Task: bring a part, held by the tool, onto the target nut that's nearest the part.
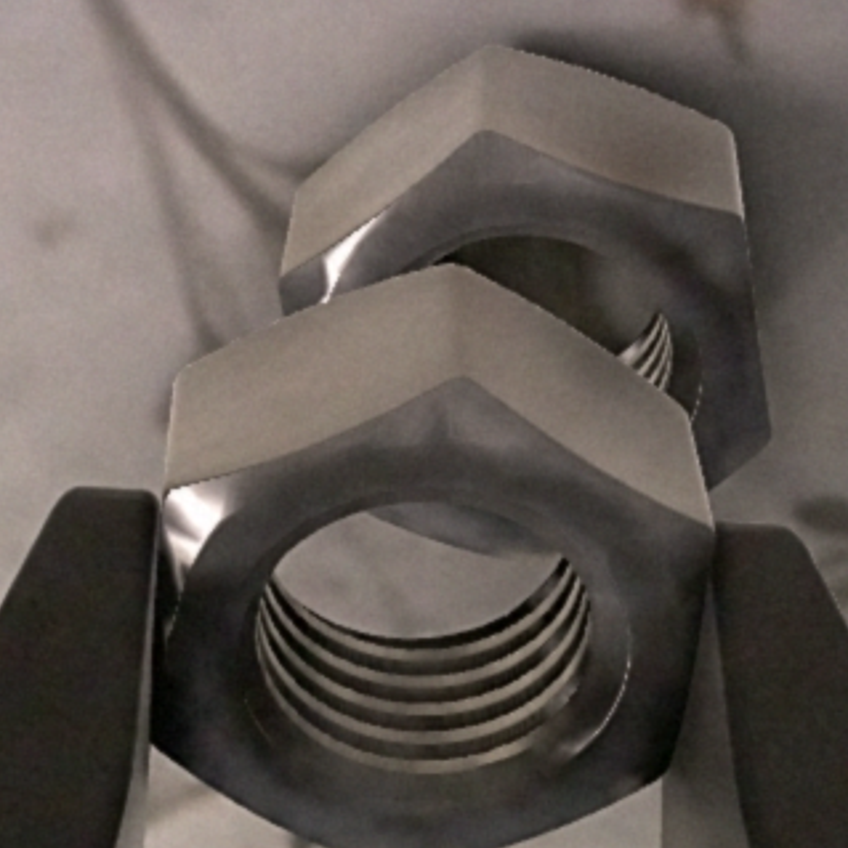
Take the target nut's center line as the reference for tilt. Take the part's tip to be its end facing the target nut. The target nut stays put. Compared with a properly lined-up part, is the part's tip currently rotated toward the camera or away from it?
The tip is rotated 2° away from the camera.

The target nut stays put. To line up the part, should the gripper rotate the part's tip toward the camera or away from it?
Rotate the tip 2° toward the camera.

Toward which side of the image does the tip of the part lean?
Left

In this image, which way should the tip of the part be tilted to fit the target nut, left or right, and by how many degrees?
Right, 5 degrees

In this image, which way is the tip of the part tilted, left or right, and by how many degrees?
Left, 5 degrees

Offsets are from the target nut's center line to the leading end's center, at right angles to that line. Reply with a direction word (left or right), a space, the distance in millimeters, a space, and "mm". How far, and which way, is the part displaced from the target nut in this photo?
left 4.9 mm

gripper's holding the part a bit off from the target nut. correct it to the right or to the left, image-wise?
to the right
